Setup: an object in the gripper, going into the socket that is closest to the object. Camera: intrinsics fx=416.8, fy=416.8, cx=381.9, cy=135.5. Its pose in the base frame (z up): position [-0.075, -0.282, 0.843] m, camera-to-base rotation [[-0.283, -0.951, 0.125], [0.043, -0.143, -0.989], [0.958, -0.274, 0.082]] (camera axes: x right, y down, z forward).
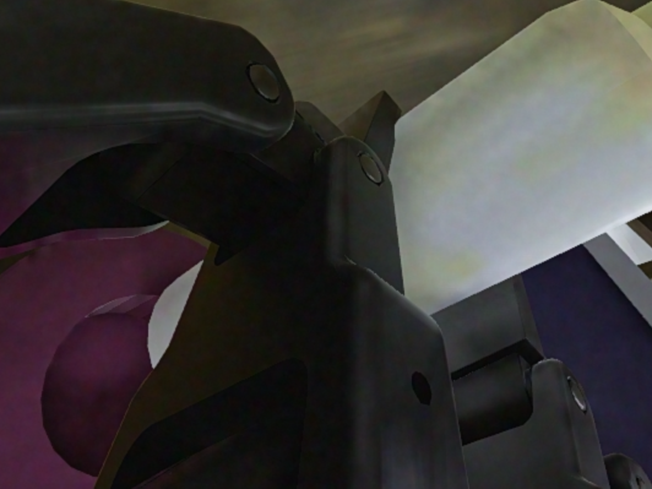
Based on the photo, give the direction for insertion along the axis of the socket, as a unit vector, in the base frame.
[-0.16, -0.53, -0.83]
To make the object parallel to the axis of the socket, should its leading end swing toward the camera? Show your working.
If it were straight, the object would be seen about 35° from end-on
It's seen about 37° from end-on
Its tail end leans 37 - 35 = 2° away from the camera, so its leading end points toward the camera
=> No
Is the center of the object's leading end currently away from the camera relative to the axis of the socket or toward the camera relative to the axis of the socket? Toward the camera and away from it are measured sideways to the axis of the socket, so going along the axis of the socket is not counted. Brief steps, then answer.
Leading end at (216, 334), socket at (139, 376)
Gap along the axis ≈ 6.3 mm
Pushed straight in, it lands at (204, 339)
Its miss has a component of 71.5 px away from the camera
Scale that way ≈ 3.54 px/mm
Offset = 71.5 / 3.54 = 20.2 mm
=> Away
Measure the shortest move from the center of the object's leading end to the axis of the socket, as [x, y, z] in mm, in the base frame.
[-0.5, 17.2, -10.9]
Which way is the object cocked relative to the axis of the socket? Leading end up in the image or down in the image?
Down
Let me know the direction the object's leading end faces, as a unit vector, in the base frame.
[-0.24, -0.49, -0.84]
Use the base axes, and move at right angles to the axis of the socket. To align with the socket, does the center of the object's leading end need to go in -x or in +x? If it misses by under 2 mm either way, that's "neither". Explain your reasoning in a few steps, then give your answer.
Move down in the image ≈ 2.5 mm, along [-0.98, 0.17, 0.08]
Move away from the camera ≈ -20.2 mm, along [-0.10, -0.83, 0.55]
x: 2.5 × -0.98 + -20.2 × -0.1 = -0.4 mm
=> neither
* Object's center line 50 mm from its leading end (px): (334, 266)
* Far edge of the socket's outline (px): (210, 346)
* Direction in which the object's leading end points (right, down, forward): [-0.76, 0.53, 0.38]
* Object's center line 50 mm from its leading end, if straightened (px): (336, 284)
